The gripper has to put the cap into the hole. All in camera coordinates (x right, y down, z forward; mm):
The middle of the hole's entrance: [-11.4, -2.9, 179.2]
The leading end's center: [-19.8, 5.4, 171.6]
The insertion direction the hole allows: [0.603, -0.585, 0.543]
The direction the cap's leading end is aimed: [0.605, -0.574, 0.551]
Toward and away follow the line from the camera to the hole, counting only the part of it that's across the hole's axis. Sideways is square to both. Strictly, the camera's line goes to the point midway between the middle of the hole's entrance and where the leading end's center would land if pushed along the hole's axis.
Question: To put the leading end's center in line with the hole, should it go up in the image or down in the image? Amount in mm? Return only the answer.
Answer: 0 mm
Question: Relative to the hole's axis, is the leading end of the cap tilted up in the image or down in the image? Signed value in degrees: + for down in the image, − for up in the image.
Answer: 1
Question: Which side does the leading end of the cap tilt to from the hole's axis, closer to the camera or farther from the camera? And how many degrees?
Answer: 1° farther
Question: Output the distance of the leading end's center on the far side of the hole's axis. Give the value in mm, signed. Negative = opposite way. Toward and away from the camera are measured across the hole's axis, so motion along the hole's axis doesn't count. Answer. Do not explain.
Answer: 0
